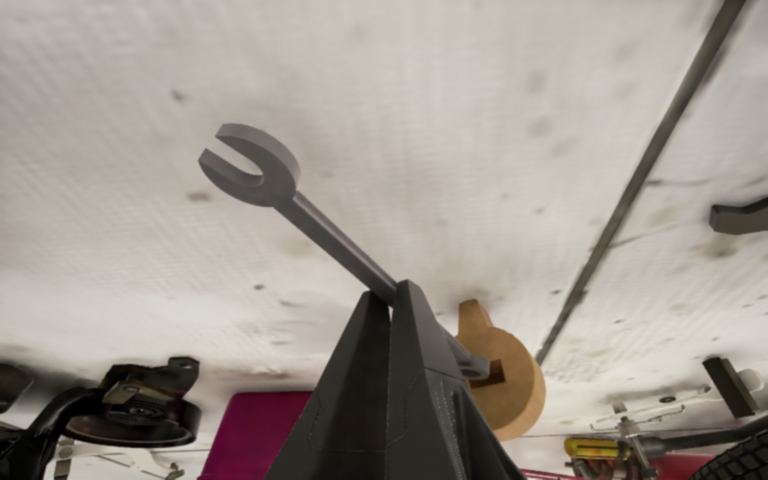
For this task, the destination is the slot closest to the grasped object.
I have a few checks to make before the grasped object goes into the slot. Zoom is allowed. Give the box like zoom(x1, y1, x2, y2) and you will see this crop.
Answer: zoom(420, 320, 530, 430)
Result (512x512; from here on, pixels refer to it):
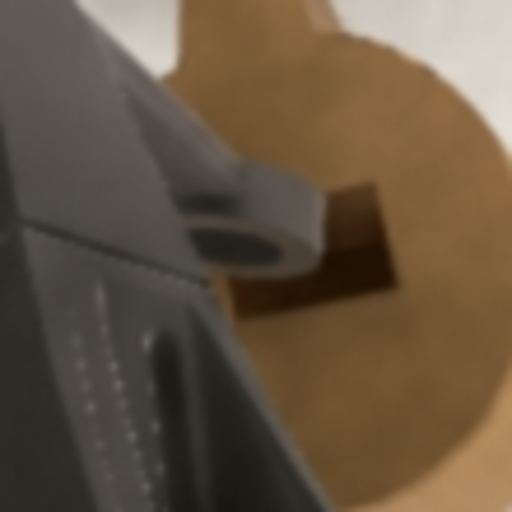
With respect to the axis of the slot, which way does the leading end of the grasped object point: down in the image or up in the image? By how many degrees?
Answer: 2° down
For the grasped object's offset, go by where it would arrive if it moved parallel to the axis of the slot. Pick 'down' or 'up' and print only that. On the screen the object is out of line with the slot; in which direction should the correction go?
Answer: up
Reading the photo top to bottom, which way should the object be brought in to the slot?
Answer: Toward the top
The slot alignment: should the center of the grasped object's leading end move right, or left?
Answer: Left
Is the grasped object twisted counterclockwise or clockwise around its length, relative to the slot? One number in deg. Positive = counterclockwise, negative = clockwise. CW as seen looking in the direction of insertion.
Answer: -13
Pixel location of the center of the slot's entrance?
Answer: (280,257)
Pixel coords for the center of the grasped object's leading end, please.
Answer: (265,249)
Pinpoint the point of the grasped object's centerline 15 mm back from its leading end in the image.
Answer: (203,195)
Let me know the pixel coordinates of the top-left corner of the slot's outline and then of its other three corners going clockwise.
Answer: (171,228), (375,181), (398,288), (186,332)
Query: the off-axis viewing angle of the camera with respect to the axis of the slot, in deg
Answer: 26
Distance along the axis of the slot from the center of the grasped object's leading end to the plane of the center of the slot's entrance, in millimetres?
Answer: 8.7 mm
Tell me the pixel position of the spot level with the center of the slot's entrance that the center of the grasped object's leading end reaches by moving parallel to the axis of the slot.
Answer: (295,275)
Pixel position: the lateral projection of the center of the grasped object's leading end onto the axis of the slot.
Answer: (250,230)
